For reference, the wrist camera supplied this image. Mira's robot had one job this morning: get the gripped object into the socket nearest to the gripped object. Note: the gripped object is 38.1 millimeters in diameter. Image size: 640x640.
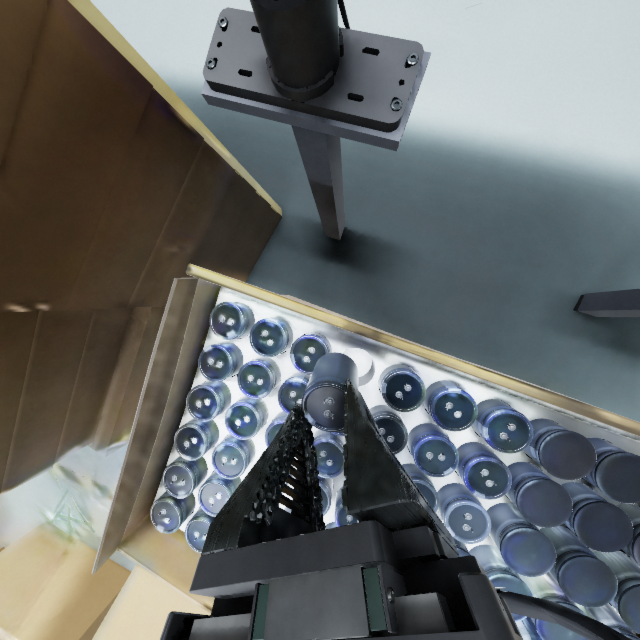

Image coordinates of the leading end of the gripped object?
(336,372)
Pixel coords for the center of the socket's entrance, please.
(355,367)
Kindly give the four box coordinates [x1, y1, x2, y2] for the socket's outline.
[335, 347, 375, 386]
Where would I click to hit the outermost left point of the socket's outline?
(335,366)
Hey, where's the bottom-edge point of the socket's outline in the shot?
(355,387)
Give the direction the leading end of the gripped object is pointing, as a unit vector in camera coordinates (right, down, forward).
[0.17, -0.25, 0.95]
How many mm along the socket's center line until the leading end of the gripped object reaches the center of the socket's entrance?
Unclear from nearly end-on: probably 27 to 51 mm. A side view would settle it.
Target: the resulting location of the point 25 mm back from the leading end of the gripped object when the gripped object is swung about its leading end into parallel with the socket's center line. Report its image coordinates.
(334,380)
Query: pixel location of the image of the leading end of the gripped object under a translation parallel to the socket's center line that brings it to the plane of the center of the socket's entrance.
(338,364)
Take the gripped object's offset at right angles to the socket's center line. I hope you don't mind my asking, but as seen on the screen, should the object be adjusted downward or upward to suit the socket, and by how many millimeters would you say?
Downward, 2.9 mm
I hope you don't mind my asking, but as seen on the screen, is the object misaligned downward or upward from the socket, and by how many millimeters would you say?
Upward, 2.9 mm
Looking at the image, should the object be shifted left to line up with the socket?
No
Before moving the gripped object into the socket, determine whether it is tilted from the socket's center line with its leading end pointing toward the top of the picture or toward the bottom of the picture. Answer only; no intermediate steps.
up
